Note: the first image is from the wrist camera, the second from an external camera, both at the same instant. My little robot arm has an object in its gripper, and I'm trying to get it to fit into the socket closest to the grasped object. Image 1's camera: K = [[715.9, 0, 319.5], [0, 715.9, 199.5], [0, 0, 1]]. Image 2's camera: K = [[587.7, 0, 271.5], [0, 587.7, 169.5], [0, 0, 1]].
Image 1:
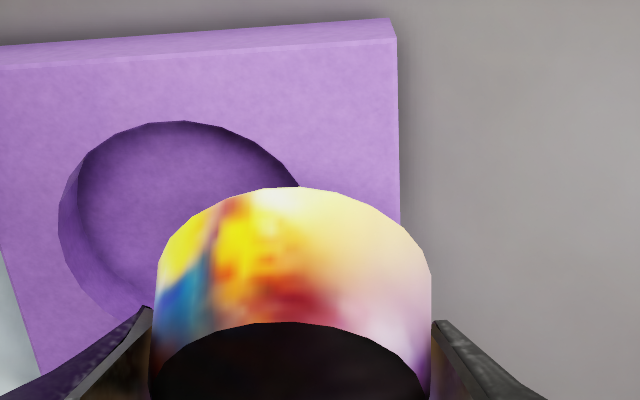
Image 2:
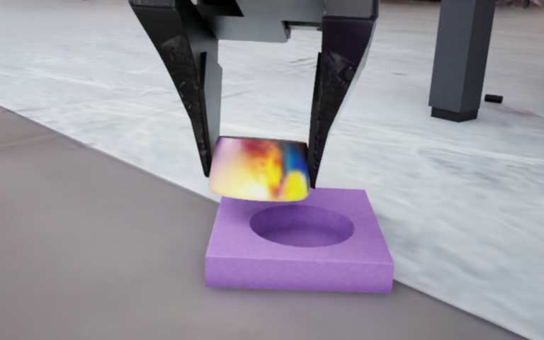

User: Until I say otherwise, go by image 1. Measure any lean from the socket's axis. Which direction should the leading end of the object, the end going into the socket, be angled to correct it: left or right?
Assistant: right
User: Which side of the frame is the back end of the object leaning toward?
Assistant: Right
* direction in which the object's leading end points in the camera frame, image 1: [0.01, -0.66, 0.75]
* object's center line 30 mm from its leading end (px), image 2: [262, 139]
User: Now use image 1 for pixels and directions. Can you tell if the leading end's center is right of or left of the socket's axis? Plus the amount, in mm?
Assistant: right, 24.3 mm
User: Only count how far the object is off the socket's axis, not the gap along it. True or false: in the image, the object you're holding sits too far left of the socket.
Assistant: False
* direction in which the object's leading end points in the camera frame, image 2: [-0.07, 0.99, 0.09]
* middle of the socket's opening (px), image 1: [187, 240]
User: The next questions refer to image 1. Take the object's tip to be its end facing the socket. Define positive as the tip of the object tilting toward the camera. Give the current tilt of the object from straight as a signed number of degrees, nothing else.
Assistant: 13
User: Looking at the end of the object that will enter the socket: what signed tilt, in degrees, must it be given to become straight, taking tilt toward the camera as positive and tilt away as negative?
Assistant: -13°
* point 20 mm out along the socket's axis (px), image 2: [304, 190]
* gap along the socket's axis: 15.8 mm
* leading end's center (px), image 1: [294, 282]
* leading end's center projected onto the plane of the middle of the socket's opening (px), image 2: [257, 220]
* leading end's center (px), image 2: [258, 194]
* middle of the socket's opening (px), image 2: [301, 224]
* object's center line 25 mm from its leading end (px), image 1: [289, 384]
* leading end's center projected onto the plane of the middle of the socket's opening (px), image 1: [296, 243]
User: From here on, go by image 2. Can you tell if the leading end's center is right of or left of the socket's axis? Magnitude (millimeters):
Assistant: left, 24.6 mm
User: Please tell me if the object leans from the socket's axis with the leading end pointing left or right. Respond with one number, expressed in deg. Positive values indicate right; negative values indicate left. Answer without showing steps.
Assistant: -1
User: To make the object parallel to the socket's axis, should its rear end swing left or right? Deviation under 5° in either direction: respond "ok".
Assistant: ok
